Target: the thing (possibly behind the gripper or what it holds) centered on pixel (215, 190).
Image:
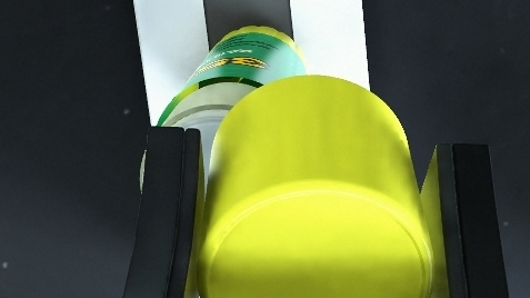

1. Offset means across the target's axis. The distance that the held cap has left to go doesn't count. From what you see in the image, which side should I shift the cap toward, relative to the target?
The left

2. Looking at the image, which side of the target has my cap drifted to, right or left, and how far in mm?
Right, 13.8 mm

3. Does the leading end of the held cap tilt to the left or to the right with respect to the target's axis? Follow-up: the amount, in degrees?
Left, 5°

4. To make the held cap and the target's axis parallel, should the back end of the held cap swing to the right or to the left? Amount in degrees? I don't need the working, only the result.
Left, 5°

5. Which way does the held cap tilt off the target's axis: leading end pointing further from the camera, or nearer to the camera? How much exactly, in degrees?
Nearer, 15°

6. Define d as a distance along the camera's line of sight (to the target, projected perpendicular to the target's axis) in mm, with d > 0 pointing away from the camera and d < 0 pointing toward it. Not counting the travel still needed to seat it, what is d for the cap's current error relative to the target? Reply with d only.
-10.1

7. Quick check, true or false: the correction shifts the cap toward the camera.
False
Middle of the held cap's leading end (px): (310, 163)
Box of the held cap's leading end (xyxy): [210, 73, 408, 244]
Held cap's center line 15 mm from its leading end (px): (313, 219)
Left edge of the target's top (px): (141, 175)
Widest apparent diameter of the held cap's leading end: 198 px
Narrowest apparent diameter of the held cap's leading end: 169 px
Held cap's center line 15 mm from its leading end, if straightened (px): (309, 192)
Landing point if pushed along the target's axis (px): (310, 149)
